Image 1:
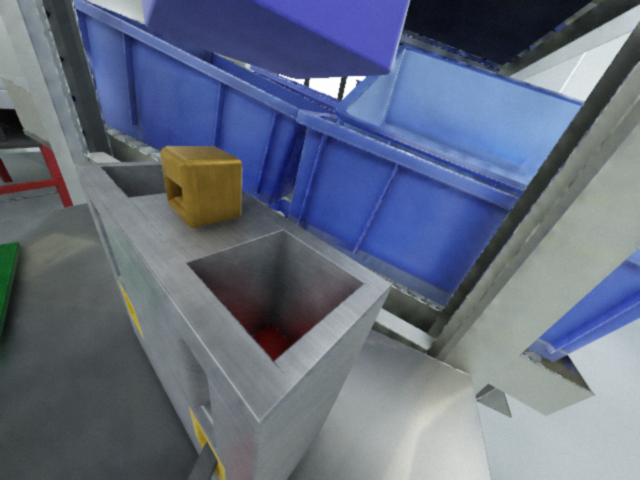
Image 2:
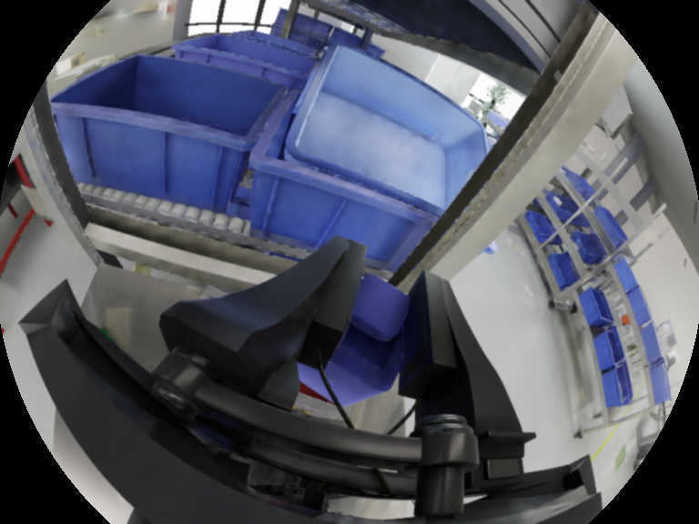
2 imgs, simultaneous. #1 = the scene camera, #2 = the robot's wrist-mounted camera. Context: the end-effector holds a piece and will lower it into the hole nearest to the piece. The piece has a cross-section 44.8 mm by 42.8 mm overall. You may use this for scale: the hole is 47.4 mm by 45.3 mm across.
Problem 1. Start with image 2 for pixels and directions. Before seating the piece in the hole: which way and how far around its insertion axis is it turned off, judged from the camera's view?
clockwise 13.9°
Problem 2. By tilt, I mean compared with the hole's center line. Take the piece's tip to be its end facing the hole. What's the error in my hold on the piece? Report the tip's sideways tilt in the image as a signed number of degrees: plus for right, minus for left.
2.8°
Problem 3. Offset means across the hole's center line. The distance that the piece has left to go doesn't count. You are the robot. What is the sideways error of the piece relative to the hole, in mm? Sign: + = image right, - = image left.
-10.8 mm
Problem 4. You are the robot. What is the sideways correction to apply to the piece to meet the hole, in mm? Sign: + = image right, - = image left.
+10.8 mm
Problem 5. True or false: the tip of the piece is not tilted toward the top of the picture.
True
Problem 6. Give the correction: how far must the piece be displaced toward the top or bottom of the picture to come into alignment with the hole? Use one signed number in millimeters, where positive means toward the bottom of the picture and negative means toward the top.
-1.4 mm
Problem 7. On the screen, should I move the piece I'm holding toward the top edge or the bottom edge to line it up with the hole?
top
